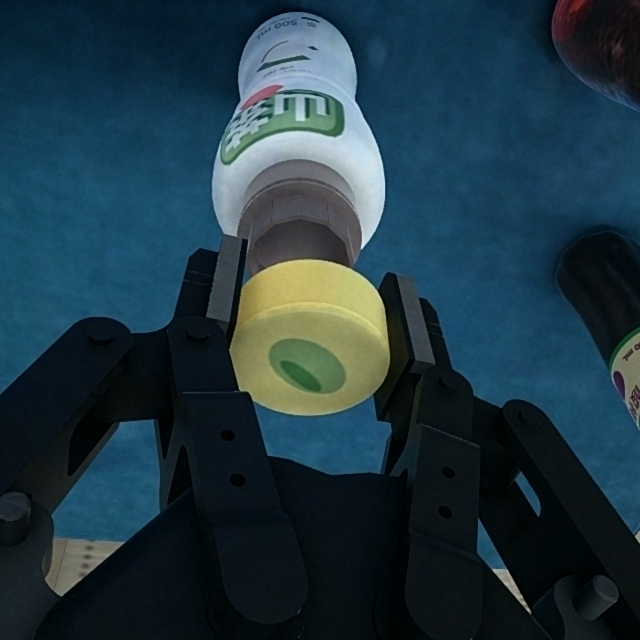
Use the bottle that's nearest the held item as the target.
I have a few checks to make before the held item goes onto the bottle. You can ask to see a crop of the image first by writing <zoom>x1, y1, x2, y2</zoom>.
<zoom>140, 60, 520, 440</zoom>
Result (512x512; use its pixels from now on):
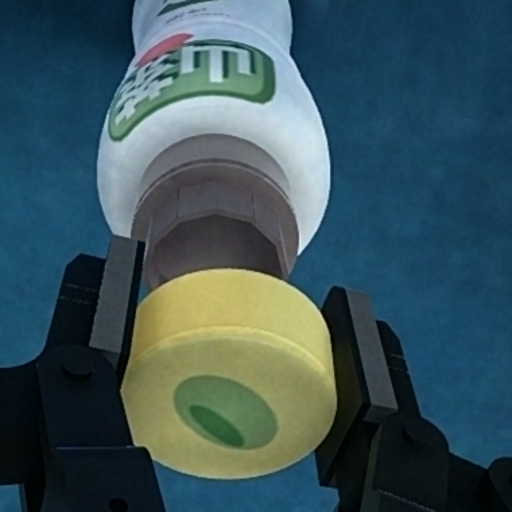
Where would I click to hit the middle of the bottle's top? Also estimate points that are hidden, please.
x=214, y=275
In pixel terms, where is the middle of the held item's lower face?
x=227, y=345
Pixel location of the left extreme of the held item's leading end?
x=124, y=345
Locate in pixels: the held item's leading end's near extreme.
x=225, y=265
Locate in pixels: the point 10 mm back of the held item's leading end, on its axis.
x=226, y=382
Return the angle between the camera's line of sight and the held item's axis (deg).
44°
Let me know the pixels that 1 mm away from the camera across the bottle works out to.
3.7
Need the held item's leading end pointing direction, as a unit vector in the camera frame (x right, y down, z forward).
[0.00, -0.69, 0.72]
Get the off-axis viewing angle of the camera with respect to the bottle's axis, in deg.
31°
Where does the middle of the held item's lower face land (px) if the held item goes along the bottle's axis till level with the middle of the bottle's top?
x=224, y=252
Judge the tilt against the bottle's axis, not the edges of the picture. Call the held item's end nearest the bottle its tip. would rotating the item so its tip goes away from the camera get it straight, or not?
yes
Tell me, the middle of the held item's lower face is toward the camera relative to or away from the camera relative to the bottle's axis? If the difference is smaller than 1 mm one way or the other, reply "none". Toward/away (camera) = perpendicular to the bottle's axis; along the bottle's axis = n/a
toward
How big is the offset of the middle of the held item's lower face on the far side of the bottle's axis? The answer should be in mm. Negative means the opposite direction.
-6.1
